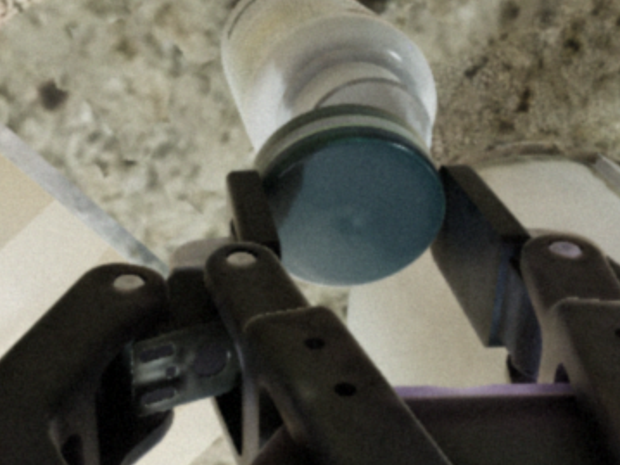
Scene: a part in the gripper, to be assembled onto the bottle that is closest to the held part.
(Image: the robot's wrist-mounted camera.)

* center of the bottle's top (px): [366, 141]
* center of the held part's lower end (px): [339, 182]
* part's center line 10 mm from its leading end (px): [346, 209]
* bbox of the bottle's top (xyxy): [299, 76, 432, 202]
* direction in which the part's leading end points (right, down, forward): [0.02, -0.55, 0.83]
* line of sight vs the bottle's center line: 25.2°
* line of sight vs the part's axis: 35.8°
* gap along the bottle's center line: 14.5 mm
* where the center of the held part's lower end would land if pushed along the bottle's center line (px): [325, 158]
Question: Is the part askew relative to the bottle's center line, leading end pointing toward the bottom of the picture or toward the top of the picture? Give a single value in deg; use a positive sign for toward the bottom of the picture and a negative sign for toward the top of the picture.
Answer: -12.0
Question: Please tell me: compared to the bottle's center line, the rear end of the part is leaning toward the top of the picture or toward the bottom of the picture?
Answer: down
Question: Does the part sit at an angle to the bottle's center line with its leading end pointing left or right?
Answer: right
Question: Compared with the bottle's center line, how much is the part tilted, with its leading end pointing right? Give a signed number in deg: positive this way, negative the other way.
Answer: 4.0
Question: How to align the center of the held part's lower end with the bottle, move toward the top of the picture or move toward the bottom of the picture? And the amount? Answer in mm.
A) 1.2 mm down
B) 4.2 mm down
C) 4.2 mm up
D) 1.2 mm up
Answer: C
